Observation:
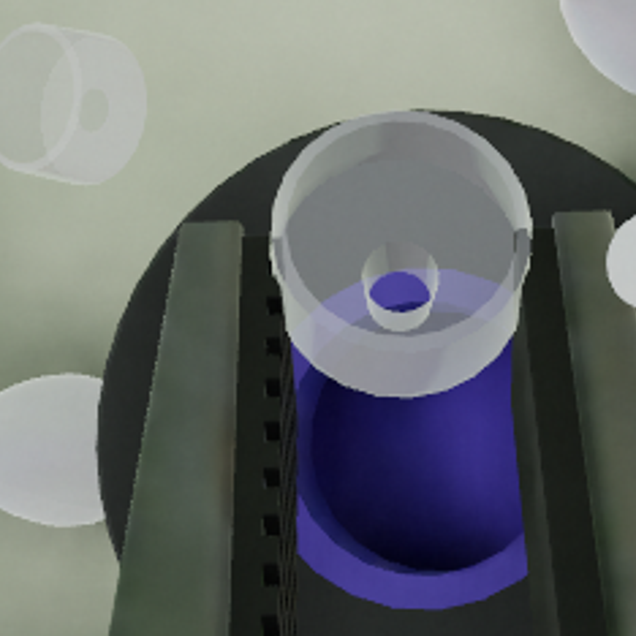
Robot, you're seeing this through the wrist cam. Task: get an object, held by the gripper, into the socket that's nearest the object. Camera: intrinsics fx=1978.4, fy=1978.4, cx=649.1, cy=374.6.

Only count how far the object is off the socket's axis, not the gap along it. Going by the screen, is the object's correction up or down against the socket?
The correction is down on the screen.
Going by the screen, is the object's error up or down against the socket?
The error is up on the screen.
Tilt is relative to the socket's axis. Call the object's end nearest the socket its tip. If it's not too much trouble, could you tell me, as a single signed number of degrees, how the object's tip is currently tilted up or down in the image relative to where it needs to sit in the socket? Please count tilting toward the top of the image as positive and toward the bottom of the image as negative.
-13°
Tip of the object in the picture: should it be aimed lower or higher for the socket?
higher
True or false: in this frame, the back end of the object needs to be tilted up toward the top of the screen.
False
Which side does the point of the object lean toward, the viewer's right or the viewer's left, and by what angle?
The viewer's left, 9°
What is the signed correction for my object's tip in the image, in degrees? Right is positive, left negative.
9°
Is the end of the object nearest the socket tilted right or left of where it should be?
left
